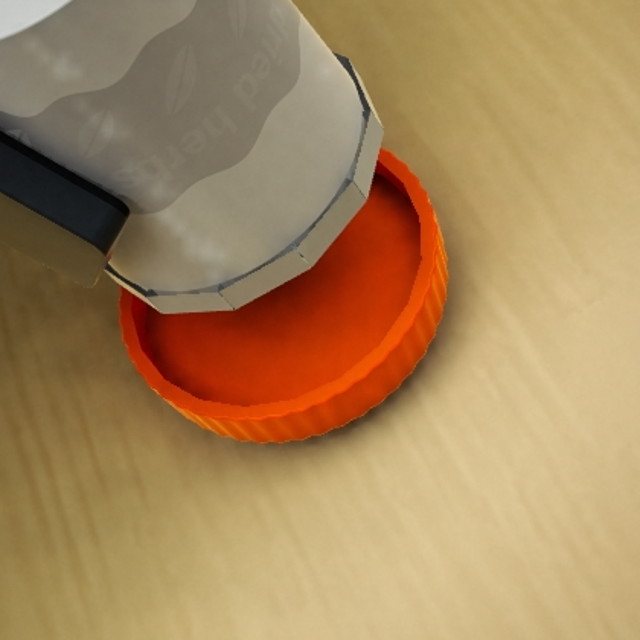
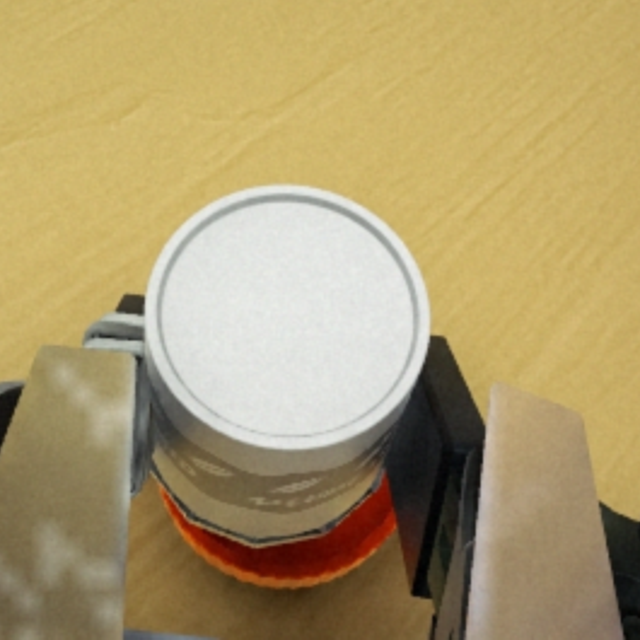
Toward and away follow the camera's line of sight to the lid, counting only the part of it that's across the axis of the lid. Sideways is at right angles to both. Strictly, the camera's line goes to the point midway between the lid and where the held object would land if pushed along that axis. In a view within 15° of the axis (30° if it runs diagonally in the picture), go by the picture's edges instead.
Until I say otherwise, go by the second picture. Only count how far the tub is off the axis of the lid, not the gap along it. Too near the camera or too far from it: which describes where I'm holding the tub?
Too near the camera.
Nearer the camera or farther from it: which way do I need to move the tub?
Farther from it.
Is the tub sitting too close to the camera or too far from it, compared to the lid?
Too close
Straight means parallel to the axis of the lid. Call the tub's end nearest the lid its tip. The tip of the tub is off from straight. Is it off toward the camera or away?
away
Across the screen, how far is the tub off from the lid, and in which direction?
5 mm to the left
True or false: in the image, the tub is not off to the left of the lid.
False
